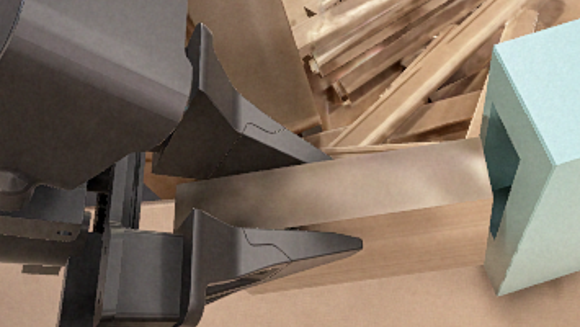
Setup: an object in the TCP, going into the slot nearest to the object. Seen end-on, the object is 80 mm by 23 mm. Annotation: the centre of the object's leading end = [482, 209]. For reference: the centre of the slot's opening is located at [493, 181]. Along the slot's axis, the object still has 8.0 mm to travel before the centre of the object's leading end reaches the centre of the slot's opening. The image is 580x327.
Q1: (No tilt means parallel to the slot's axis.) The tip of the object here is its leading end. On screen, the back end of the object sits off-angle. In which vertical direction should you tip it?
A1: Down
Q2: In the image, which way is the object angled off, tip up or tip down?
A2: Tip down
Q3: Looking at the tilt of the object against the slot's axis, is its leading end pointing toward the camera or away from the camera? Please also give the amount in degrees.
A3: Toward, 7°
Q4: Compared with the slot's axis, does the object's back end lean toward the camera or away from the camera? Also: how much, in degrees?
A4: Away, 7°
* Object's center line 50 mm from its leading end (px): [359, 227]
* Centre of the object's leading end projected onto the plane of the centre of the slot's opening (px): [501, 203]
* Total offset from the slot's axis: 9.5 mm
